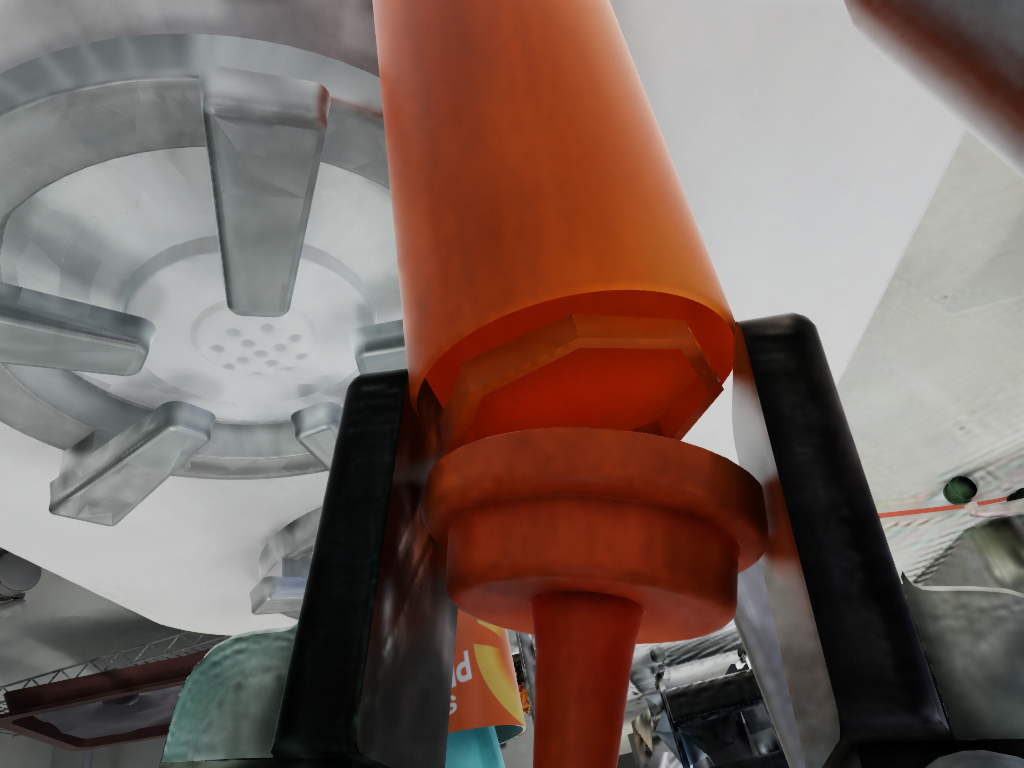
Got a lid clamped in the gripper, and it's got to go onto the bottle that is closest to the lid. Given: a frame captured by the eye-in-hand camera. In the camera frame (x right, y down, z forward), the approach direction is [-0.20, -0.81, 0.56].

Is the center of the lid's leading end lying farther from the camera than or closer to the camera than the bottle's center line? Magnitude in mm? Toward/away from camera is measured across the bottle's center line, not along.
5.8 mm farther

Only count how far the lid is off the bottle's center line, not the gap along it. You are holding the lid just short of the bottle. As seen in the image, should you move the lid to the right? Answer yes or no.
Yes

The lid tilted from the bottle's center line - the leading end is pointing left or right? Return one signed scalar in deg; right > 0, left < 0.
16

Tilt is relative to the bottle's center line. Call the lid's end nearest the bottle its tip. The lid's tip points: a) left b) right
b

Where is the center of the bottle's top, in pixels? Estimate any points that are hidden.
(583, 424)

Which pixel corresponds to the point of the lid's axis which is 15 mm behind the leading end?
(589, 646)

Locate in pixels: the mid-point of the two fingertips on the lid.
(577, 390)

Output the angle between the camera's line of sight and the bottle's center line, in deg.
61

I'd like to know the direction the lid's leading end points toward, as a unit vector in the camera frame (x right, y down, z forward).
[0.07, -0.84, 0.53]

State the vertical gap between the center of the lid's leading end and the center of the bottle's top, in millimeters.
5.7

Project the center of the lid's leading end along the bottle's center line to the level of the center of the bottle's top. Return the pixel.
(577, 453)

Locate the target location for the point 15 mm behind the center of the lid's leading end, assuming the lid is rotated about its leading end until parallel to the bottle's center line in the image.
(633, 641)
